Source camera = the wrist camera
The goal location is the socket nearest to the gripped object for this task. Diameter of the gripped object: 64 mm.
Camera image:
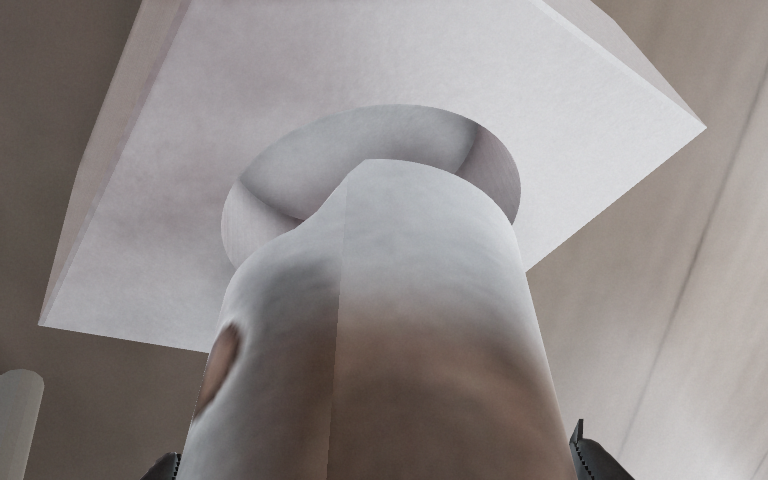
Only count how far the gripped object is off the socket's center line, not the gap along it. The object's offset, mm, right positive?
-2 mm

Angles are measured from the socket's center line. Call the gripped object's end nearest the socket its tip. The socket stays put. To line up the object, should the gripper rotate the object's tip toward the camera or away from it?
Rotate the tip 8° toward the camera.

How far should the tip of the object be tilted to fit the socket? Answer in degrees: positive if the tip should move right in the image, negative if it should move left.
-9°

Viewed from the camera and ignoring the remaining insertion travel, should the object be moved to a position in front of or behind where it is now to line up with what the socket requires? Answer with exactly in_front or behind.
in_front

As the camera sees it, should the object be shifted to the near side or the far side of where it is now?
the near side
